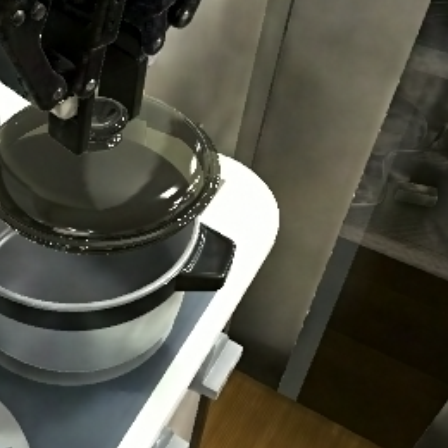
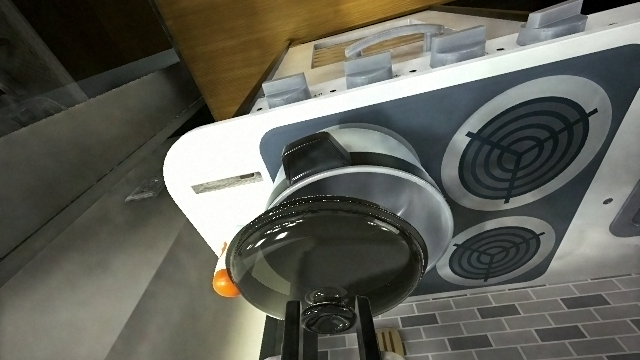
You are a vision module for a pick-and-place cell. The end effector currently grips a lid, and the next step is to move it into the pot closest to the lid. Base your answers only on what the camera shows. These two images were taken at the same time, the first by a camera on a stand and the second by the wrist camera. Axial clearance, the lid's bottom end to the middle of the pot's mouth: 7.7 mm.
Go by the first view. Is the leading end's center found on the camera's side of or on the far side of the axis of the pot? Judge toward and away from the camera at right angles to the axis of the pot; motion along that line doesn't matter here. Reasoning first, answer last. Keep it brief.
The first view: leading end at [97, 175], pot at [72, 206]
The second view: leading end at [326, 259], pot at [354, 246]
Let g be the gap along the axis, d the offset away from the first view's camera, and s the offset to the right in the first view
s ≈ 12.1 mm
In the first view it looks 15.6 mm out along the axis: 0.72 g + 0.7 d - 0.02 s = 15.6
In the second view it looks -19.0 mm across the axis (right is positive): -0.81 d - 0.59 s = -19.0
Solving: g = 7.8 mm, d = 14.6 mm
=> far side
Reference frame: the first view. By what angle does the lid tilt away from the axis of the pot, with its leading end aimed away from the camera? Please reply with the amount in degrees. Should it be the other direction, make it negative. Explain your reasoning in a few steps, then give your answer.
Leading end at [97, 175]
30 mm back along its center line: [96, 127]
If it were straight, that would be at [98, 127]
The difference has a component of 0.8 px away from the camera
At about 1.28 px/mm, that's 0.8 / 1.28 = 0.6 mm
Its back end leans asin(0.6 / 30) = 1° that way, so its leading end points towards the camera
=> -1
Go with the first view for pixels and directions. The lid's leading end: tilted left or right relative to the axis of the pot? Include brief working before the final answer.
Leading end at [97, 175]
30 mm back along its center line: [96, 127]
If it were straight, that would be at [98, 127]
The difference has a component of 2.2 px left
At about 2.11 px/mm, that's 2.2 / 2.11 = 1.0 mm
Its back end leans asin(1.0 / 30) = 2° that way, so its leading end points right
=> right
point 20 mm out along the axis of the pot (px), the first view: [72, 176]
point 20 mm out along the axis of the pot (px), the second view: [358, 274]
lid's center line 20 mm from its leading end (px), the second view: [327, 289]
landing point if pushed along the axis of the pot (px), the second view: [325, 249]
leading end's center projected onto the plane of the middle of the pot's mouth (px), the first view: [96, 186]
